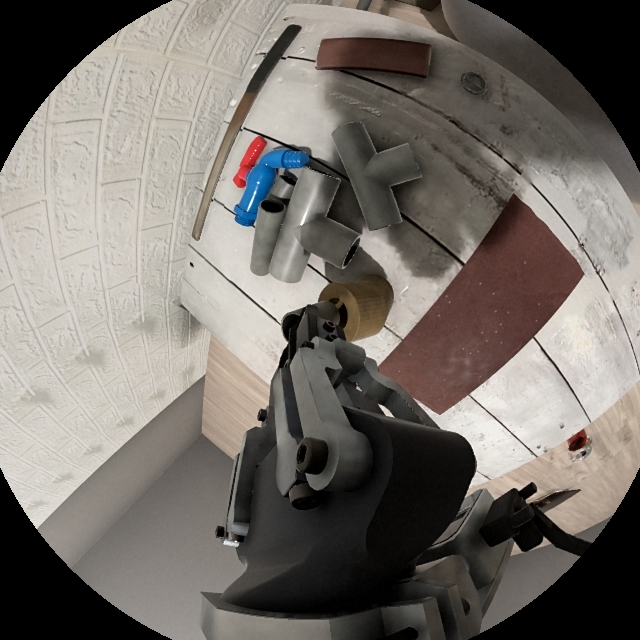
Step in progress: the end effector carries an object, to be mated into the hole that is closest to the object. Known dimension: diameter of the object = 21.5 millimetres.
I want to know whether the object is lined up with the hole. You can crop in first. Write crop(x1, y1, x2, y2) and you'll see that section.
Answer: crop(280, 260, 380, 360)
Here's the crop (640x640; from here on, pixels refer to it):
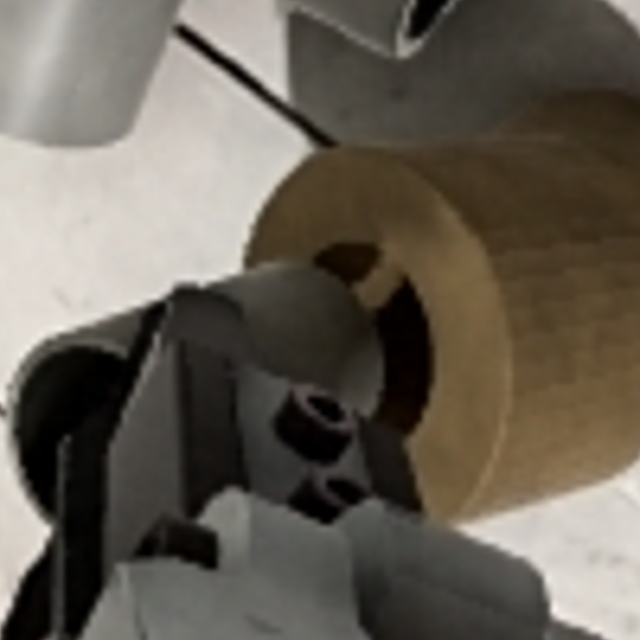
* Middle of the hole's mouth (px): x=358, y=347
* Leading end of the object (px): x=296, y=356
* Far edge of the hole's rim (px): x=291, y=359
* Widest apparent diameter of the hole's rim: 216 px
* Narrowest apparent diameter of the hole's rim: 141 px
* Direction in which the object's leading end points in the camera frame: [0.50, -0.23, 0.84]
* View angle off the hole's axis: 49 degrees
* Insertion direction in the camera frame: [0.78, -0.15, 0.60]
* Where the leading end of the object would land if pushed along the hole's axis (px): x=342, y=348
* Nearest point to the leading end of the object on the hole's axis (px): x=312, y=356
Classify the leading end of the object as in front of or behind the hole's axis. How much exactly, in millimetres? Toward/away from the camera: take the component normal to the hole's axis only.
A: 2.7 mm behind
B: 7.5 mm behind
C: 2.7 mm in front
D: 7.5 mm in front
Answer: A
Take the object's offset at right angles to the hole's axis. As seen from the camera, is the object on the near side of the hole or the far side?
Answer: far
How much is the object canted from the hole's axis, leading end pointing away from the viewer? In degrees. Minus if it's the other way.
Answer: 20
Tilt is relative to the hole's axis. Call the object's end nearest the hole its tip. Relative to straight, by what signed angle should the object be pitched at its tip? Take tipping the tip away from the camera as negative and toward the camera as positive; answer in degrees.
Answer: +20°
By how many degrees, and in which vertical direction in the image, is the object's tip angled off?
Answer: 7° up
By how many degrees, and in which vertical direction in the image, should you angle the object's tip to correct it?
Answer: 7° down
